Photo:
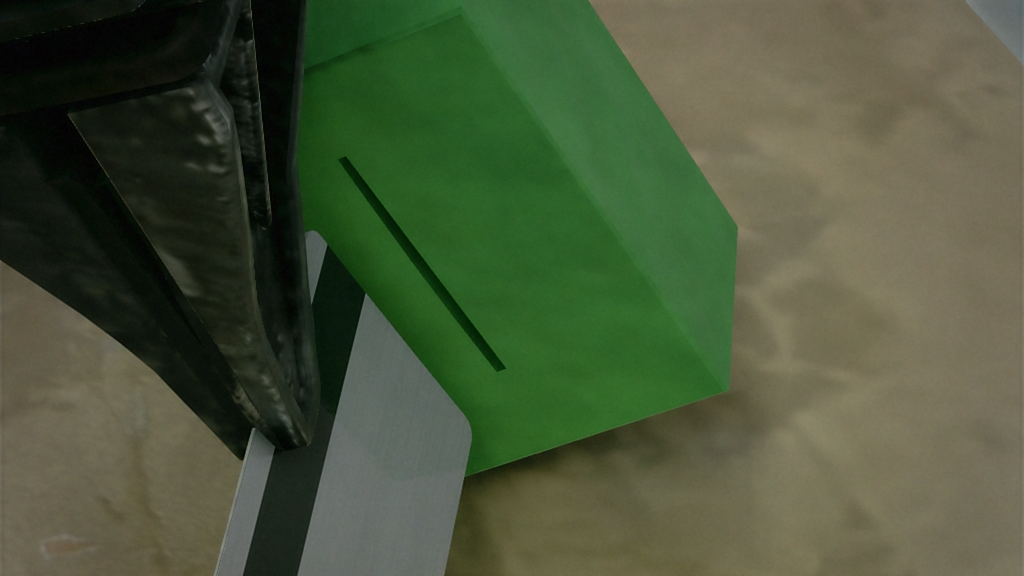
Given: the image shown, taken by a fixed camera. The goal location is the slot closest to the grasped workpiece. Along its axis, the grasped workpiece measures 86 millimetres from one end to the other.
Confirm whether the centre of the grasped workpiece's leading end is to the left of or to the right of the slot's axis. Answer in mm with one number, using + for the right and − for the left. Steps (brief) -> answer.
Leading end at (392, 328), slot at (423, 267)
Gap along the axis ≈ 16.3 mm
Pushed straight in, it lands at (404, 264)
Its miss has a component of 19.3 px to the left
Scale that way ≈ 5.74 px/mm
Offset = 19.3 / 5.74 = 3.4 mm
=> -3.4
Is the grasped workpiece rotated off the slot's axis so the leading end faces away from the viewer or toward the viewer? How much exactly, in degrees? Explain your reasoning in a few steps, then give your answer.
If it were straight, the grasped workpiece would be seen about 45° from end-on
It's seen about 48° from end-on
Its rear end leans 48 - 45 = 3° away from the viewer, so its leading end points toward the viewer
=> 3° toward
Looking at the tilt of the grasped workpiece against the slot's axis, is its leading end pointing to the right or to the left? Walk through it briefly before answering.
Leading end at (392, 328)
50 mm back along its center line: (340, 556)
If it were straight, that would be at (353, 547)
The difference has a component of 11.7 px to the left
At about 6.34 px/mm, that's 11.7 / 6.34 = 1.8 mm
Its rear end leans asin(1.8 / 50) = 2° that way, so its leading end points to the right
=> right
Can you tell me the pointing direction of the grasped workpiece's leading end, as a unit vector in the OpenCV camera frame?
[0.14, -0.71, 0.69]
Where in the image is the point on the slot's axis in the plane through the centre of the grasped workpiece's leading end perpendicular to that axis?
(412, 332)
